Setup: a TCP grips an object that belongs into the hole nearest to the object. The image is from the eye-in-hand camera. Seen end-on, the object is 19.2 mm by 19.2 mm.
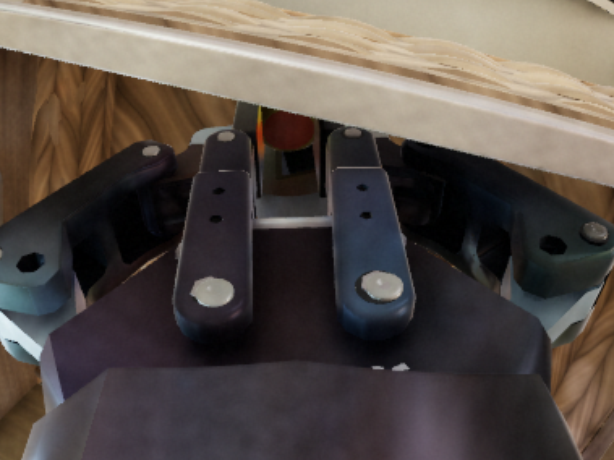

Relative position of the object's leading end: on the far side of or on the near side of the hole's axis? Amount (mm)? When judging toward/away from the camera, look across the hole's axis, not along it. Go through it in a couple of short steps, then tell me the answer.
Leading end at x=288, y=134, hole at x=310, y=153
Gap along the axis ≈ 8.5 mm
Pushed straight in, it lands at x=294, y=154
Its miss has a component of 3.3 px to the far side
Scale that way ≈ 1.41 px/mm
Offset = 3.3 / 1.41 = 2.3 mm
Answer: 2.3 mm to the far side

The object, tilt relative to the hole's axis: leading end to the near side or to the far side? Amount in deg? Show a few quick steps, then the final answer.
If it were straight, the object would be seen about 63° from end-on
It's seen about 50° from end-on
Its back end leans 63 - 50 = 13° to the near side, so its leading end points to the far side
Answer: 13° to the far side

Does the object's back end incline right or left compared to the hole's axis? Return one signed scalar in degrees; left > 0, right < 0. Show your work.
Leading end at x=288, y=134
10 mm back along its center line: x=287, y=111
If it were straight, that would be at x=280, y=108
The difference has a component of 5.9 px right
At about 3.0 px/mm, that's 5.9 / 3.0 = 2.0 mm
Its back end leans asin(2.0 / 10) = 12° that way, so its leading end points left
Answer: -12

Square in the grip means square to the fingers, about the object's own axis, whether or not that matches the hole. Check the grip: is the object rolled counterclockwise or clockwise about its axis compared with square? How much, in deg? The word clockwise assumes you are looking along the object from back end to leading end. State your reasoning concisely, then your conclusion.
Across its leading end, its midline runs from x=260, y=135 to x=316, y=132
Square in the fingers, that would run from x=260, y=135 to x=316, y=133
So it's rolled about 1° counterclockwise
Answer: 1° counterclockwise

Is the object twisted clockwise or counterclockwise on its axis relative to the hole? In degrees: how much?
1° clockwise
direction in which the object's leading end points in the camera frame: [0.03, 0.79, 0.62]
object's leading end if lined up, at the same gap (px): x=304, y=132
